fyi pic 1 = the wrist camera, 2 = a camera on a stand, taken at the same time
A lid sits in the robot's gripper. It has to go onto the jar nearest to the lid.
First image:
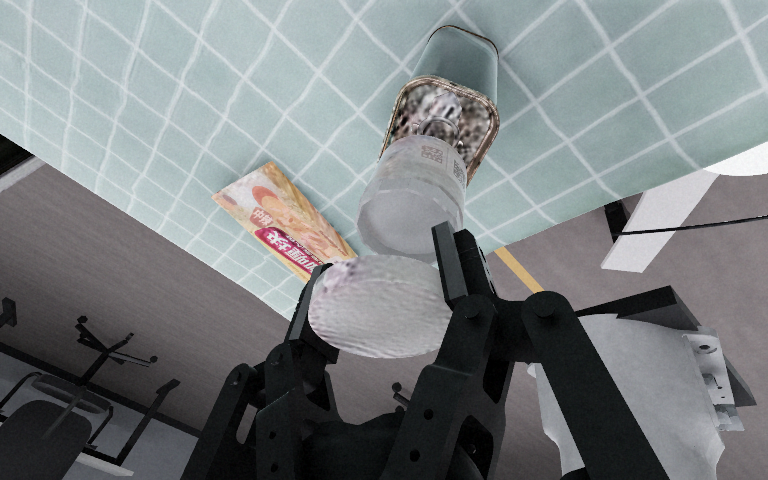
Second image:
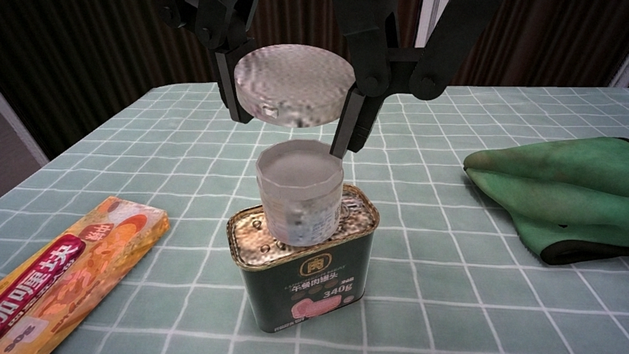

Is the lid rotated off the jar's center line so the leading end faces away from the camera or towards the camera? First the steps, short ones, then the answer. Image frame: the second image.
Leading end at (295, 91)
10 mm back along its center line: (296, 72)
If it were straight, that would be at (294, 70)
The difference has a component of 1.3 px towards the camera
At about 0.72 px/mm, that's 1.3 / 0.72 = 1.8 mm
Its back end leans asin(1.8 / 10) = 10° that way, so its leading end points away from the camera
Answer: away
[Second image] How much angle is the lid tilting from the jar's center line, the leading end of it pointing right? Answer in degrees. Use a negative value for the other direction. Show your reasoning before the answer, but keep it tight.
Leading end at (295, 91)
10 mm back along its center line: (296, 72)
If it were straight, that would be at (294, 70)
The difference has a component of 1.7 px right
At about 2.22 px/mm, that's 1.7 / 2.22 = 0.8 mm
Its back end leans asin(0.8 / 10) = 5° that way, so its leading end points left
Answer: -5
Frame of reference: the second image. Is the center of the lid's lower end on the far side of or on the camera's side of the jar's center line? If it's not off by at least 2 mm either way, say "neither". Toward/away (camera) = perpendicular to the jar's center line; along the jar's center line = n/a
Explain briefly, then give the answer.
The second image: leading end at (295, 91), jar at (299, 160)
The first image: leading end at (384, 300), jar at (405, 231)
Let g be the gap along the axis, d the offset away from the second image's camera, and s the offset to the right in the second image
s ≈ 0.2 mm
In the second image it looks 32.5 mm out along the axis: 0.82 g + 0.57 d = 32.5
In the first image it looks -0.4 mm across the axis (right is positive): -0.91 d + 0.41 s = -0.4
Solving: g = 39.3 mm, d = 0.5 mm
Answer: neither
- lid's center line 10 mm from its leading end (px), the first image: (383, 323)
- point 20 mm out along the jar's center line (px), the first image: (396, 264)
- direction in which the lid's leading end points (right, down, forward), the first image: [0.04, -0.74, 0.68]
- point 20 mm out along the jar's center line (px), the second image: (297, 128)
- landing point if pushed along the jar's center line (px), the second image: (299, 159)
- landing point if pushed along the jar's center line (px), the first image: (404, 230)
